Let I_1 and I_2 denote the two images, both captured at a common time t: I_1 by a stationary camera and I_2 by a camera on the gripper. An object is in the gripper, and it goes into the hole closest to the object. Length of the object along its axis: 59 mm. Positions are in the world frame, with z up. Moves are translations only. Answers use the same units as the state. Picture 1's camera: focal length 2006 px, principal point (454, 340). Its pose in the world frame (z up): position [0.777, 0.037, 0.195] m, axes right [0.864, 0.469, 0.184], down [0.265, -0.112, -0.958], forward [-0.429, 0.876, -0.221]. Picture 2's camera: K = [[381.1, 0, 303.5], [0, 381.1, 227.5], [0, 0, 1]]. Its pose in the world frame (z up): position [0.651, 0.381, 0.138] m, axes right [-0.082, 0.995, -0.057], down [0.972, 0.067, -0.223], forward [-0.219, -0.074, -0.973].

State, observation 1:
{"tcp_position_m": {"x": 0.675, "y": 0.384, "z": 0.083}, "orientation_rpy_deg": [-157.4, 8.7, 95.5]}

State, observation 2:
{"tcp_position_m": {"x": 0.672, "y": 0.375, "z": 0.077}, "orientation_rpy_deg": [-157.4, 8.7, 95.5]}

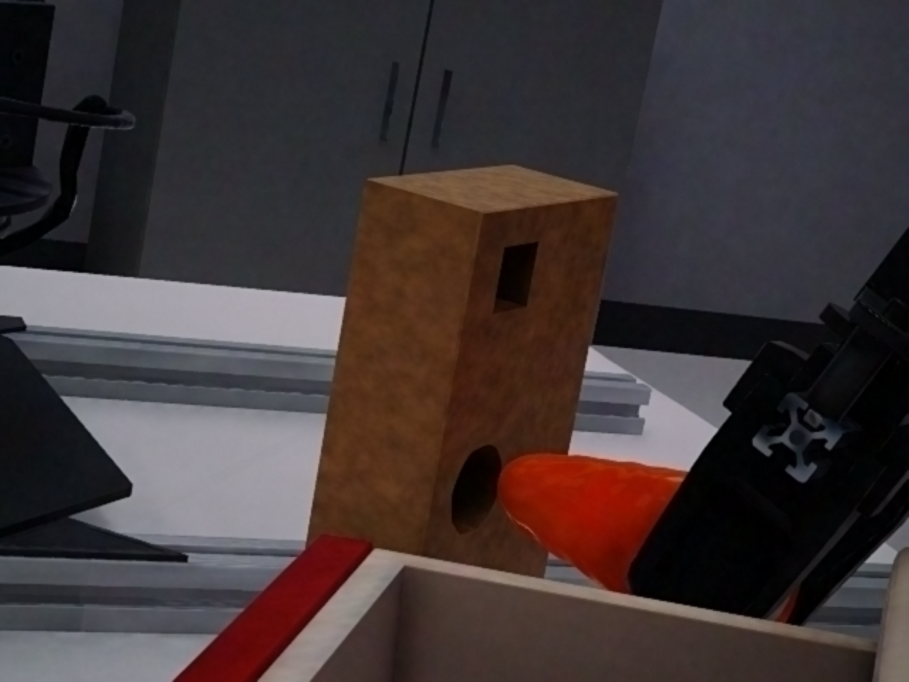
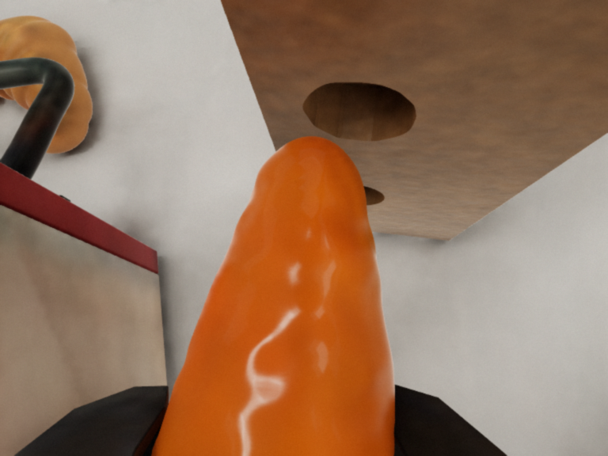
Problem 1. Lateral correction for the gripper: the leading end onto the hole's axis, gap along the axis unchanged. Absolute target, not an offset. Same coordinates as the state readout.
{"x": 0.672, "y": 0.381, "z": 0.071}
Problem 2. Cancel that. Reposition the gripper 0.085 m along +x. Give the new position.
{"x": 0.757, "y": 0.375, "z": 0.077}
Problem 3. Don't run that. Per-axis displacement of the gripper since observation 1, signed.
{"x": -0.003, "y": -0.009, "z": -0.006}
